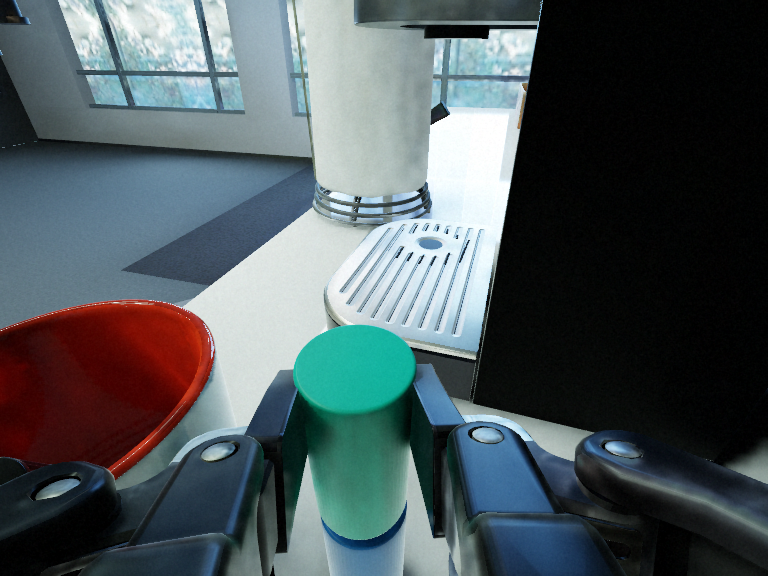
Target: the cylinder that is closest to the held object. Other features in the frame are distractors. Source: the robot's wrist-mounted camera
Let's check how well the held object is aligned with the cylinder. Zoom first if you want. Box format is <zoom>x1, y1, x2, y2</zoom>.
<zoom>170, 236, 510, 576</zoom>
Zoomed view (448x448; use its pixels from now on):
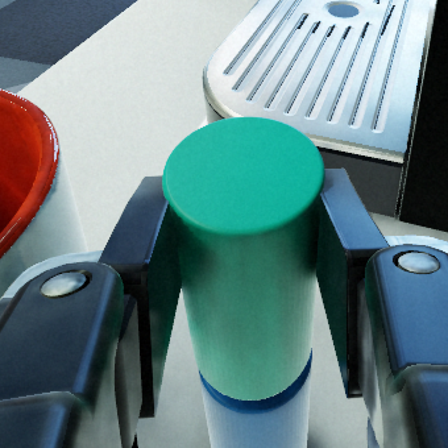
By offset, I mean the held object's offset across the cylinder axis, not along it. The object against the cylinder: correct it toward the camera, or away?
away
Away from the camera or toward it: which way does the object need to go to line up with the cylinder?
away
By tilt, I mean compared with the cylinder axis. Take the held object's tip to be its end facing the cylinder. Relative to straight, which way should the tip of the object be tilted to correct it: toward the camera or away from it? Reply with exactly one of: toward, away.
toward
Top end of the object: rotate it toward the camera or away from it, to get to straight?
Away
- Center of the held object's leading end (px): x=253, y=336
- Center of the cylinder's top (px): x=254, y=348
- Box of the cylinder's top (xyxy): [197, 295, 312, 412]
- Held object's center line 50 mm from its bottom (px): x=245, y=199
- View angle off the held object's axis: 27.4°
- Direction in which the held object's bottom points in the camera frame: [-0.01, 0.82, 0.57]
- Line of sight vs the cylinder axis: 28.8°
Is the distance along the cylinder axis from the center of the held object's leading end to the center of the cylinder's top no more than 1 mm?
No
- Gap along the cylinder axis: 7 mm
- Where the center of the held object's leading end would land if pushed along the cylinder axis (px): x=253, y=351
